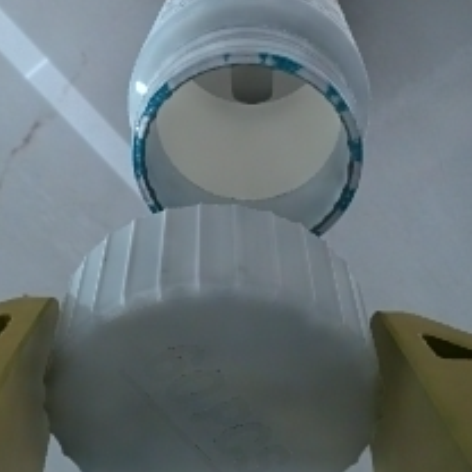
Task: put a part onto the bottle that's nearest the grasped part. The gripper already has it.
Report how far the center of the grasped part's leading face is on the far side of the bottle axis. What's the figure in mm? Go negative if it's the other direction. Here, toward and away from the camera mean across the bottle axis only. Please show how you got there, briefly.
Leading end at x=213, y=325, bottle at x=246, y=163
Gap along the axis ≈ 18.0 mm
Pushed straight on, it lands at x=219, y=251
Its miss has a component of 89.5 px further from the camera
Scale that way ≈ 5.46 px/mm
Offset = 89.5 / 5.46 = 16.4 mm
Final answer: 16.4

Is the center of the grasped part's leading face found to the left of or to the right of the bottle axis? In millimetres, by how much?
3.3 mm left

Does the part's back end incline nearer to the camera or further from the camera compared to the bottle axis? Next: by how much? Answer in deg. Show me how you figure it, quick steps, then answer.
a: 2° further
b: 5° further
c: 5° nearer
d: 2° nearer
If it were straight, the part would be seen about 40° from end-on
It's seen about 45° from end-on
Its back end leans 45 - 40 = 5° further from the camera, so its leading end points nearer to the camera
Final answer: b

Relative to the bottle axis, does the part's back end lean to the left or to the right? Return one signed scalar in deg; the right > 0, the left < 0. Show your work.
Leading end at x=213, y=325
10 mm back along its center line: x=213, y=382
If it were straight, that would be at x=208, y=377
The difference has a component of 5.0 px to the right
At about 7.87 px/mm, that's 5.0 / 7.87 = 0.6 mm
Its back end leans asin(0.6 / 10) = 3° that way, so its leading end points to the left
Final answer: 3

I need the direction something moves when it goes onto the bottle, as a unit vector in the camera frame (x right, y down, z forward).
[0.07, -0.41, 0.91]

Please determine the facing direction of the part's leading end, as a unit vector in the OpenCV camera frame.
[0.01, -0.49, 0.87]

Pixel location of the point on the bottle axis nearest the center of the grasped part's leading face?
x=244, y=227

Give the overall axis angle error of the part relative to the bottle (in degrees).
6
